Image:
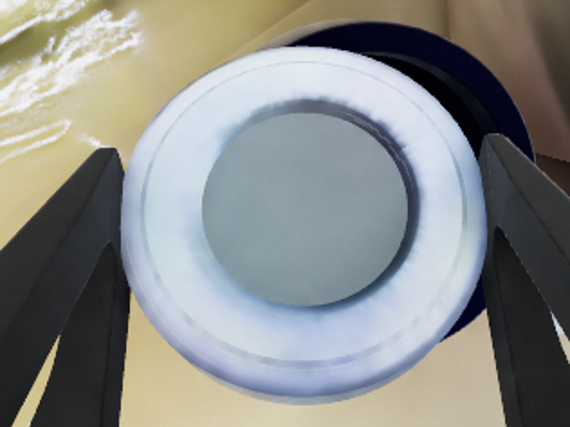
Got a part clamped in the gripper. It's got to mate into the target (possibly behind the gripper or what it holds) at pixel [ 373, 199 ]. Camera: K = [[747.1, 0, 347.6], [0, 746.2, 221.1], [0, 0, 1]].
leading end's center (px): (305, 232)
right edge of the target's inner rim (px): (512, 196)
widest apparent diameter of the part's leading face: 338 px
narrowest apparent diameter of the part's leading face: 320 px
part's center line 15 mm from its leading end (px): (305, 203)
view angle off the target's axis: 13 degrees
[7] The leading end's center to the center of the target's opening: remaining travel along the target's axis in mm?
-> Unclear when looking along the axis: probably 15 to 32 mm. A side view would settle it.
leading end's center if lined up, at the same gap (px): (398, 223)
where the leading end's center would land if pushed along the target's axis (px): (295, 206)
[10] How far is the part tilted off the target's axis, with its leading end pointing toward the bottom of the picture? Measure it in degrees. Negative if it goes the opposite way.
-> 30
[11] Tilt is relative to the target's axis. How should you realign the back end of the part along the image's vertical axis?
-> Tilt it down
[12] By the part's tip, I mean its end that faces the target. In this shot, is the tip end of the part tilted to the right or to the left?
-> It's tilted to the right.
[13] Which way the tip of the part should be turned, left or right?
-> It should be turned to the left.
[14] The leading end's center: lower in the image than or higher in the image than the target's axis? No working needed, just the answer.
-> lower
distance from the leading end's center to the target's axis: 17 mm
